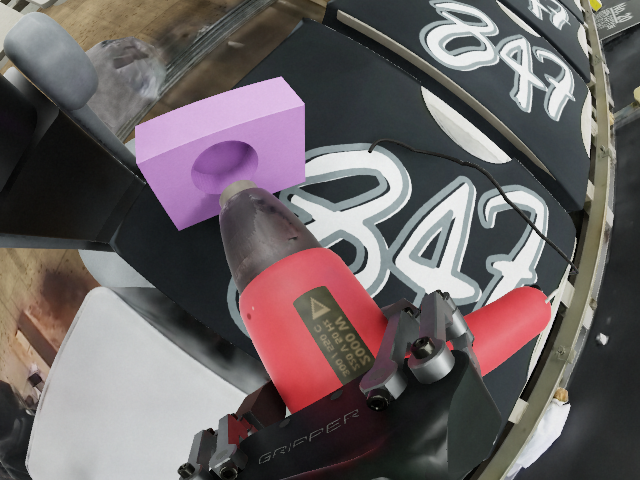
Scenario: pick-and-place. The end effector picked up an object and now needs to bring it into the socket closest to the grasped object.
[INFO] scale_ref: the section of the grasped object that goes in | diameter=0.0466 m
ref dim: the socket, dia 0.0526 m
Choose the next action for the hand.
Tilt the object's tail end 5 degrees left, pivoting on its leading end. Move the object 17.3 mm to the near side. Then guide it straight in.
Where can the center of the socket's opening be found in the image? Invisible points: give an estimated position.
[225, 169]
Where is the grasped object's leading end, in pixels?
[238, 195]
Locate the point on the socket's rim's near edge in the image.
[215, 143]
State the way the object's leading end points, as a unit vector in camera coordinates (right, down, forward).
[-0.52, -0.74, 0.43]
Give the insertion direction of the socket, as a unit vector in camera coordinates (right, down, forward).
[-0.44, -0.79, 0.43]
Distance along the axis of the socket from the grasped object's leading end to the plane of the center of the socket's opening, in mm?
14.5 mm
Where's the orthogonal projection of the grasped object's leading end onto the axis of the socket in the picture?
[230, 182]
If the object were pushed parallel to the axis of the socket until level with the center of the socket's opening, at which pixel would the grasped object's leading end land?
[233, 182]
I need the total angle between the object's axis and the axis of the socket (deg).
5
